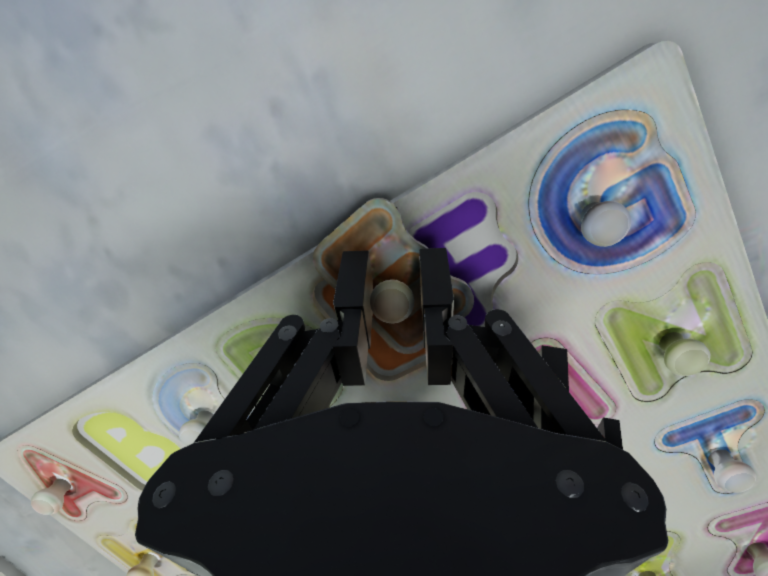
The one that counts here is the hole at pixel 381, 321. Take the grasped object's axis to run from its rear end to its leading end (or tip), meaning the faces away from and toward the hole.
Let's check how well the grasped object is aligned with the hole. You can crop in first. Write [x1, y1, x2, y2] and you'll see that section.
[200, 60, 620, 480]
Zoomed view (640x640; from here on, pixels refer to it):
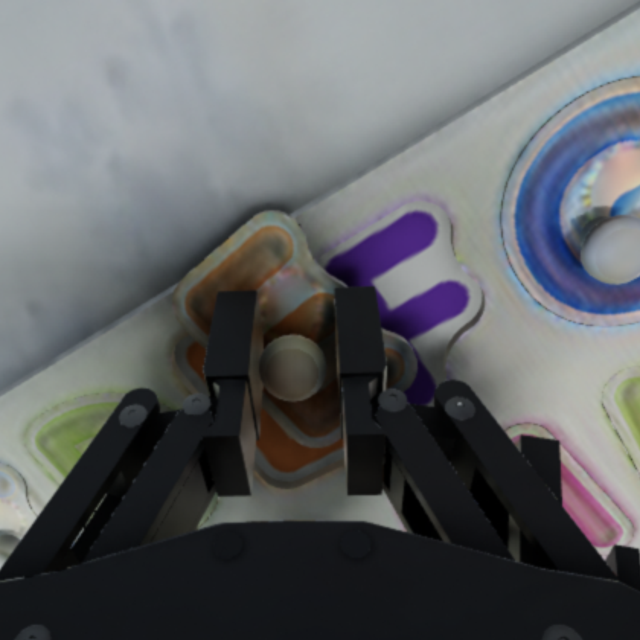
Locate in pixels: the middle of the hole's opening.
[276, 398]
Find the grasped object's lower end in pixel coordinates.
[295, 331]
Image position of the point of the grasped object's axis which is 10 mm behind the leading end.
[293, 347]
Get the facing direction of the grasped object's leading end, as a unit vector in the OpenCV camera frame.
[0.06, -0.32, 0.95]
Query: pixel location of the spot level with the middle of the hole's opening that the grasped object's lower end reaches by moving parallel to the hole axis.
[297, 317]
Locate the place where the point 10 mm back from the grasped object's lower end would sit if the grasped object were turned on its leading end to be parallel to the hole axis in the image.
[293, 353]
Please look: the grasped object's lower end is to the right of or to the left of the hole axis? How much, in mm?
2.1 mm right
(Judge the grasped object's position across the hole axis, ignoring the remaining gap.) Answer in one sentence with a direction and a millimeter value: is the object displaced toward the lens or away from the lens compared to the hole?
It is displaced 20.1 mm toward the lens.
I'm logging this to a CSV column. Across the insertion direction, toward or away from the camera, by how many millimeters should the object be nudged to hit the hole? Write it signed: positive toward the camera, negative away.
-20.1
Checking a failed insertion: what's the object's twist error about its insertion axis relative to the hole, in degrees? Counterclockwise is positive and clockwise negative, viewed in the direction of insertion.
8°
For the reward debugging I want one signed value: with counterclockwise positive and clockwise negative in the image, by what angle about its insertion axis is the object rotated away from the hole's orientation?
8°
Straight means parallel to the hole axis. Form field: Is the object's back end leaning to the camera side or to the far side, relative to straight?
The back end leans 7° to the camera side.
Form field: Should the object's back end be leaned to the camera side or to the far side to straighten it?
The back end should be leaned 7° to the far side.
